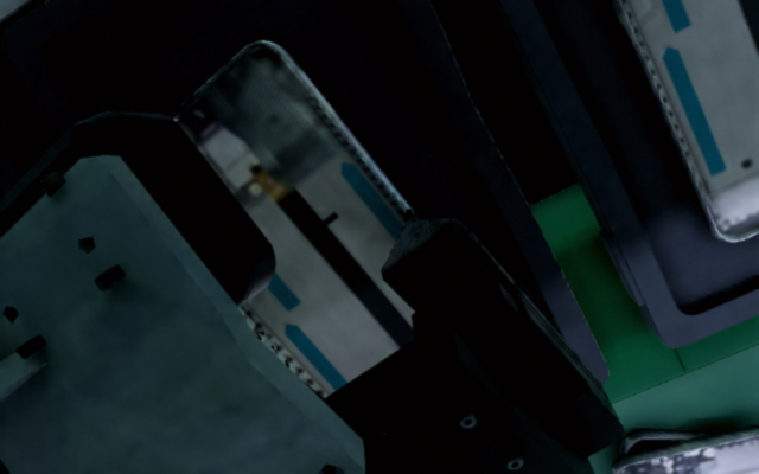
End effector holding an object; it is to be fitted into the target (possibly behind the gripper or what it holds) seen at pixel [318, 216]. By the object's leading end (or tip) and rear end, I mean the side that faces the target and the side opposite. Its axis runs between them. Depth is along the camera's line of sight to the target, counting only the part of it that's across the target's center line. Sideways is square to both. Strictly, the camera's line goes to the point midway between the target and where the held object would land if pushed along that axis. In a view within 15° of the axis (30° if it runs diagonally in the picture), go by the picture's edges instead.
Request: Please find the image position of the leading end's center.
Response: (344, 285)
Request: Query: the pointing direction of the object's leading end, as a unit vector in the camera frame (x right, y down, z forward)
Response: [0.10, -0.32, 0.94]
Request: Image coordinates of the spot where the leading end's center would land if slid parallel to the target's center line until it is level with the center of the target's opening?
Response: (356, 253)
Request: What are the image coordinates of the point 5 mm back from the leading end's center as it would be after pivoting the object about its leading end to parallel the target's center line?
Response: (342, 290)
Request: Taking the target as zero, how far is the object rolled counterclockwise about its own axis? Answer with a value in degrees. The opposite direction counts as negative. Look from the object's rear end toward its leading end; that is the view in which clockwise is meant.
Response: +10
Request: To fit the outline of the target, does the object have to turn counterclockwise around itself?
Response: no
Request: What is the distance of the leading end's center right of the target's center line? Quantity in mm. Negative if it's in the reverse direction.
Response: +21.4
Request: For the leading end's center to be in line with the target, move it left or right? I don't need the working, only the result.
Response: left
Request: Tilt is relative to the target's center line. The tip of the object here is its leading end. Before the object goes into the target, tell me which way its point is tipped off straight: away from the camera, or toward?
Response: Toward
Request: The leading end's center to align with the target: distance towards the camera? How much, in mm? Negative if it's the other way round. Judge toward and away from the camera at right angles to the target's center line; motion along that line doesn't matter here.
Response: +7.1
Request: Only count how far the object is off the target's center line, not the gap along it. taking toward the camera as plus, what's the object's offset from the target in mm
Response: -7.1 mm
